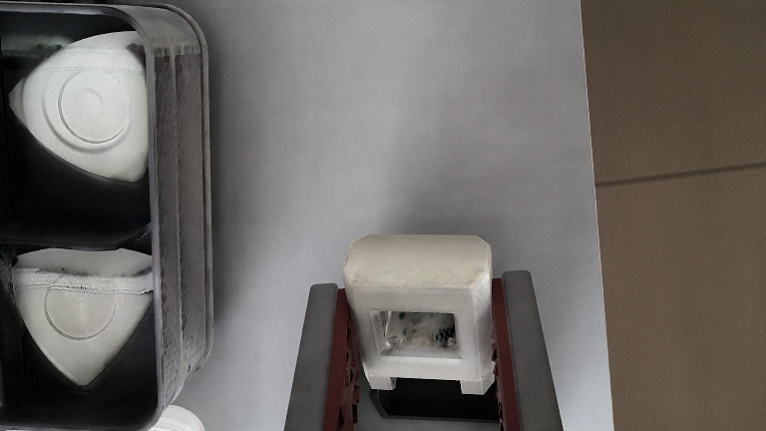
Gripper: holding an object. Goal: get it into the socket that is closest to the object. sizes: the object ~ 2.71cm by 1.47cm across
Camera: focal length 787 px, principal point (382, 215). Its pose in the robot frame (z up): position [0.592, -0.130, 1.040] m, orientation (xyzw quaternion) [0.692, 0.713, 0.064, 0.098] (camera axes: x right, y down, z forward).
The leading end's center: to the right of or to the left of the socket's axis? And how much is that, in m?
Left, 0.003 m

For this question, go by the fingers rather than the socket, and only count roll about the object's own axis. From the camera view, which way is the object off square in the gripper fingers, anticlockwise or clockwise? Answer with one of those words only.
clockwise

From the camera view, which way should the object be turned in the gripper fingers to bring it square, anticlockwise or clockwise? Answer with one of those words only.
anticlockwise

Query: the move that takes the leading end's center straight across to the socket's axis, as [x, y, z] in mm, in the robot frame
[-0.2, 2.8, -0.3]
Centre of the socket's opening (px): (443, 385)

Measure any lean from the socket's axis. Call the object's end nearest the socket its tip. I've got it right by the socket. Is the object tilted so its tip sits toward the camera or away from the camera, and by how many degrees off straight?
Tip toward the camera, 2.4°

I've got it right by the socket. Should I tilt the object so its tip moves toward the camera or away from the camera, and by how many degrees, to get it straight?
Tip away from the camera, 2.4°
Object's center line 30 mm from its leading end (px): (416, 271)

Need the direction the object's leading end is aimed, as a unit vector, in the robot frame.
[0.89, 0.13, -0.45]
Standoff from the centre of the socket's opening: 0.004 m

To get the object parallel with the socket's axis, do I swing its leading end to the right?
No

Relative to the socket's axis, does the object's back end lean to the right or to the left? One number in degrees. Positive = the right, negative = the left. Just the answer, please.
-7.6
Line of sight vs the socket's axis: 35.3°

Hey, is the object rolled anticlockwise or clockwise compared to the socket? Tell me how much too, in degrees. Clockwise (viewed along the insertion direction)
Clockwise, 5.9°

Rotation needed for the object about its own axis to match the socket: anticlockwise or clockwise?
Anticlockwise
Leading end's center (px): (431, 374)
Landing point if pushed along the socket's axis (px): (430, 386)
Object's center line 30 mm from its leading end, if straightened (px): (437, 276)

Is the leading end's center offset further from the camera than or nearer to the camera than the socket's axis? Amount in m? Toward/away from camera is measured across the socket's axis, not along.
Nearer, 0.001 m
